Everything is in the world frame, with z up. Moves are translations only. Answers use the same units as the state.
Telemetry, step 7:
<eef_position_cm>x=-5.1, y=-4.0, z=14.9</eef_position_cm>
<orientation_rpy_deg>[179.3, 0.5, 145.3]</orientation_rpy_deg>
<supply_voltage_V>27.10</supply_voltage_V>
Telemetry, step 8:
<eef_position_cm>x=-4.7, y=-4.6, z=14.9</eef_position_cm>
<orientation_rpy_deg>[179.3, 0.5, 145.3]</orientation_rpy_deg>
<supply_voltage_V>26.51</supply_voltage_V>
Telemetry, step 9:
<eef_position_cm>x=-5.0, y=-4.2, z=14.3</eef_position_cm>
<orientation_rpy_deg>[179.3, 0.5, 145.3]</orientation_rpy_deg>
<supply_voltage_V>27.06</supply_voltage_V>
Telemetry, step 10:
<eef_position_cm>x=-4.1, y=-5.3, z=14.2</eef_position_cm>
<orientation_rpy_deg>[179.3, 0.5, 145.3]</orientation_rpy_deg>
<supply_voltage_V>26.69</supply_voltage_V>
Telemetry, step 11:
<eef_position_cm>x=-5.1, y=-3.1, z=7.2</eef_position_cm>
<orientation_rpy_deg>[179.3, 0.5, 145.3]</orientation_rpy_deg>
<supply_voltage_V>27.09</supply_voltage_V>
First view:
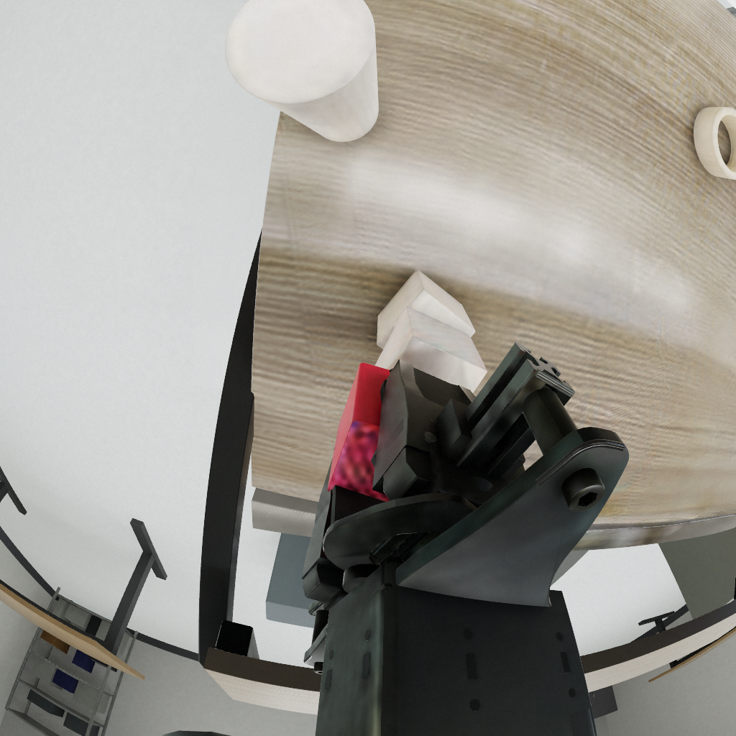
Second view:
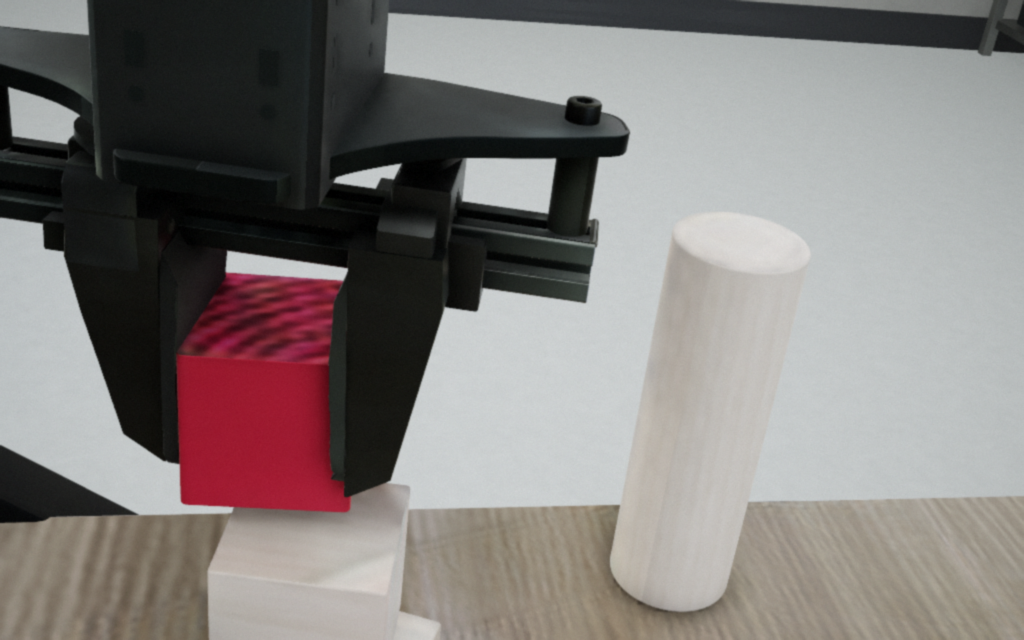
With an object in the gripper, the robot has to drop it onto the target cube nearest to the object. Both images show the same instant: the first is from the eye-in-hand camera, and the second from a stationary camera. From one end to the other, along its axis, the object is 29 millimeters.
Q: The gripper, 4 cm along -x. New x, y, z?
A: x=-9.1, y=-3.1, z=7.2

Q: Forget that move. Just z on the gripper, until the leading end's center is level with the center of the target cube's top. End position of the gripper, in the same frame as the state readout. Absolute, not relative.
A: x=-5.1, y=-3.1, z=6.7
